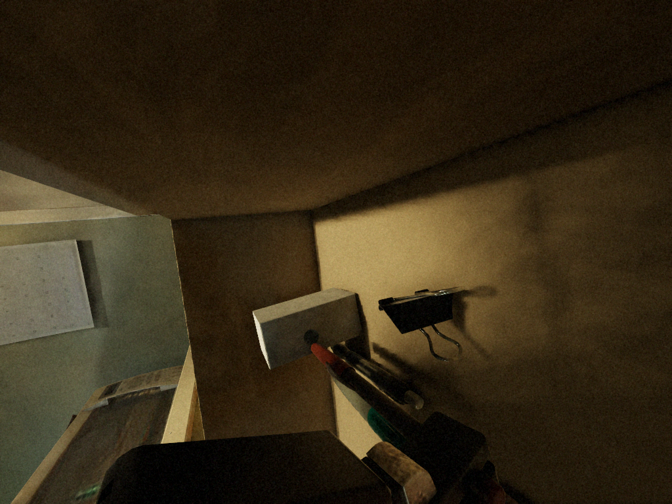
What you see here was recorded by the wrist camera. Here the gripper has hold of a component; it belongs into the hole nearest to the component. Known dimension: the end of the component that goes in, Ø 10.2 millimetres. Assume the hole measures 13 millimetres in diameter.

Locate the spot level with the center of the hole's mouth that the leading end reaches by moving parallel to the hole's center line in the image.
(311, 344)

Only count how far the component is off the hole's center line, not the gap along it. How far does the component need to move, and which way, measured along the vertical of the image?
6 mm toward the top

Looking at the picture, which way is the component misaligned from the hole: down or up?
Down

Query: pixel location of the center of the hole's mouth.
(311, 337)

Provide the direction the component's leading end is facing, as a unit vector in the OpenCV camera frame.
[-0.44, 0.00, 0.90]

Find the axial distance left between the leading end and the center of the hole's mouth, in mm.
8

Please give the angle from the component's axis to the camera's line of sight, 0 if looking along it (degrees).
28.6

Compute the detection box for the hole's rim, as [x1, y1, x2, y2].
[303, 329, 318, 345]

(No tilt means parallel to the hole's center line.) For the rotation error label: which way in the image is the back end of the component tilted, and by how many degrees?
Right, 3.1°

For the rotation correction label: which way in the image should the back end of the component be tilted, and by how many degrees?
Left, 3.1°

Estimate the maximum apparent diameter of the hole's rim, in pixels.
16

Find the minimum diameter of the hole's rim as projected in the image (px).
14

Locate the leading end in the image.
(315, 347)

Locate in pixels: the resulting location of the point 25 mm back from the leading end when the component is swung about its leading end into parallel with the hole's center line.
(326, 358)

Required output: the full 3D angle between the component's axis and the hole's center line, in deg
3.1
